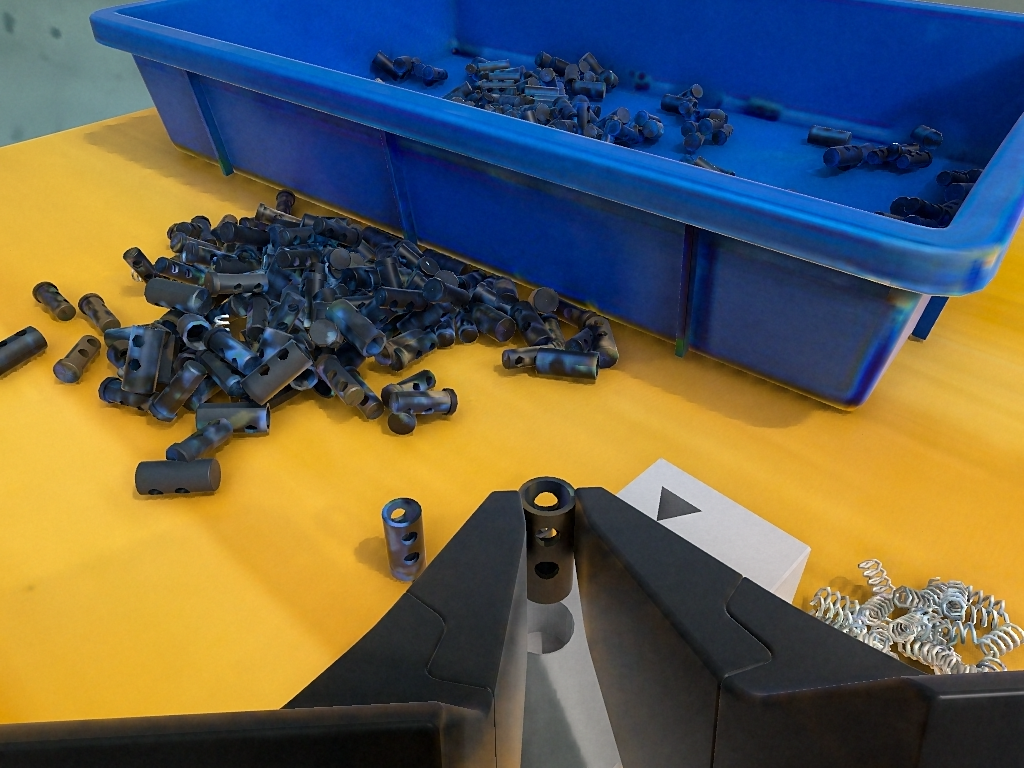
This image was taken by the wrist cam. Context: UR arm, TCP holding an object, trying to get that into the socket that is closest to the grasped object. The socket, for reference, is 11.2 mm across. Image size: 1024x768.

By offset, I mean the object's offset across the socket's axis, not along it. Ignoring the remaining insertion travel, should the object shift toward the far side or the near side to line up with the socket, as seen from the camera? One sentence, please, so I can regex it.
It should shift toward the far side.
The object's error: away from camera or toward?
Toward the camera.
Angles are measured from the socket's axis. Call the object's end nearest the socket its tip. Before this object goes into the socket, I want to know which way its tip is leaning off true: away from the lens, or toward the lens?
Toward the lens
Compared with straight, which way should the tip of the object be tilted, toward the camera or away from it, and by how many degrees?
Away from the camera, 5.5°
